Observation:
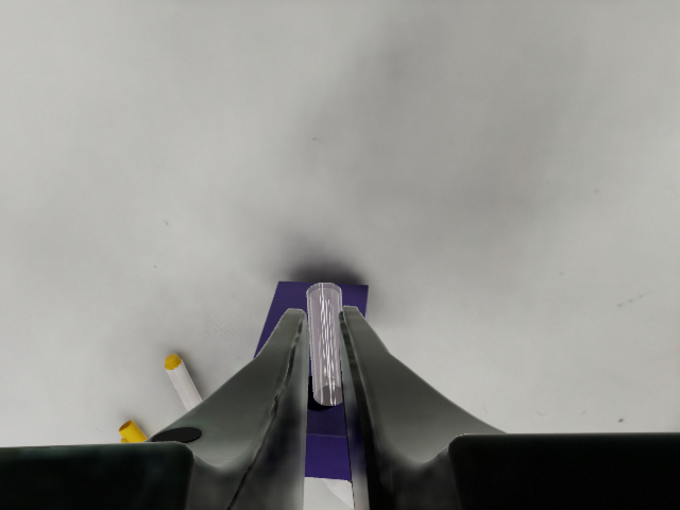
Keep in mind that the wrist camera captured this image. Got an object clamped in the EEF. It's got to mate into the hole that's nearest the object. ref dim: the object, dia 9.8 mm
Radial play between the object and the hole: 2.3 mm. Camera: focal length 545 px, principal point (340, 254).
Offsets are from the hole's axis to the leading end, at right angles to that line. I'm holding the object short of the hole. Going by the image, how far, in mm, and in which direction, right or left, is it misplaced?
3.3 mm, right
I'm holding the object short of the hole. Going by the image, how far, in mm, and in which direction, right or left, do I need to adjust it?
3.3 mm, left
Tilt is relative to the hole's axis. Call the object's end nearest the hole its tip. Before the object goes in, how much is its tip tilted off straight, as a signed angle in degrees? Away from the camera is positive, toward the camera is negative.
-8°
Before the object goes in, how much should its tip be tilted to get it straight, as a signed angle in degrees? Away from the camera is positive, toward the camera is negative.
+8°
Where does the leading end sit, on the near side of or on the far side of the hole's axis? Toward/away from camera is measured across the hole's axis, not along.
Near side
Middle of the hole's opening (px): (318, 391)
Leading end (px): (330, 394)
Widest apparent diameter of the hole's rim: 48 px
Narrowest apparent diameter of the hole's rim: 37 px
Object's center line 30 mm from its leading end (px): (324, 306)
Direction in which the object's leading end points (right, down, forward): [0.04, 0.90, 0.43]
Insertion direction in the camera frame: [0.02, 0.83, 0.56]
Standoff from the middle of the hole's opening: 1.9 mm
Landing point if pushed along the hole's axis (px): (330, 398)
